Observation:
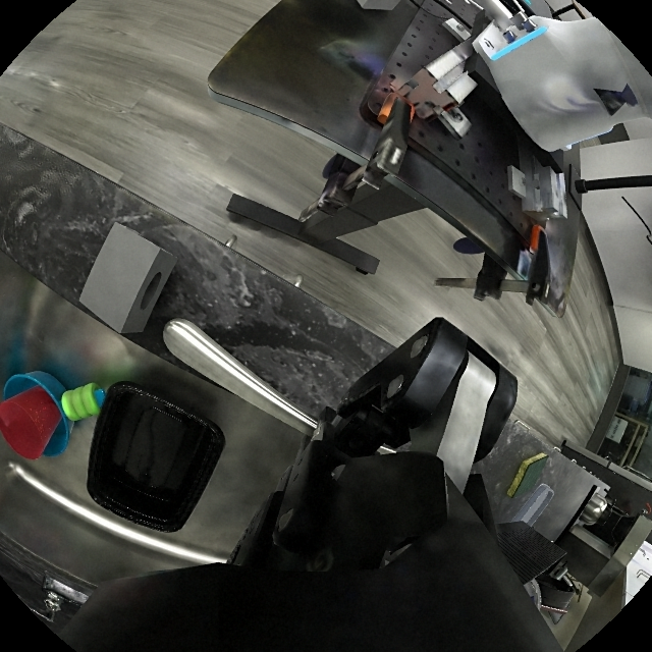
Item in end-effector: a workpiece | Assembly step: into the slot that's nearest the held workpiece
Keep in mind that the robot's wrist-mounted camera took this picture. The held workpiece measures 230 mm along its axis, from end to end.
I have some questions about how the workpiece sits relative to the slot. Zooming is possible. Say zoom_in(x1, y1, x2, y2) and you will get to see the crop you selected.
zoom_in(100, 250, 290, 440)
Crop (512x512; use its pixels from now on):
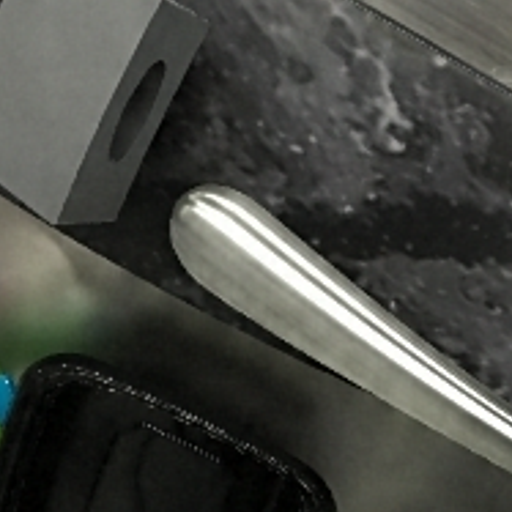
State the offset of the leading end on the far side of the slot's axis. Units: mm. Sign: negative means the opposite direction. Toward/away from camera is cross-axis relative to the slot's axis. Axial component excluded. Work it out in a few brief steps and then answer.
Leading end at (176,203), slot at (136,112)
Gap along the axis ≈ 13.0 mm
Pushed straight in, it lands at (131,173)
Its miss has a component of 26.5 px farther from the camera
Scale that way ≈ 2.29 px/mm
Offset = 26.5 / 2.29 = 11.6 mm
=> 11.6
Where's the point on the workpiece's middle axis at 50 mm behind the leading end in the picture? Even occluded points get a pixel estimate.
(372,348)
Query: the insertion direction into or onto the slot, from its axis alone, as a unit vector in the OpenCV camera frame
[-0.87, -0.48, -0.08]
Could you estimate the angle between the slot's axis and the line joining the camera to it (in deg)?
60°
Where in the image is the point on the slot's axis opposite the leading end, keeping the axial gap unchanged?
(184,143)
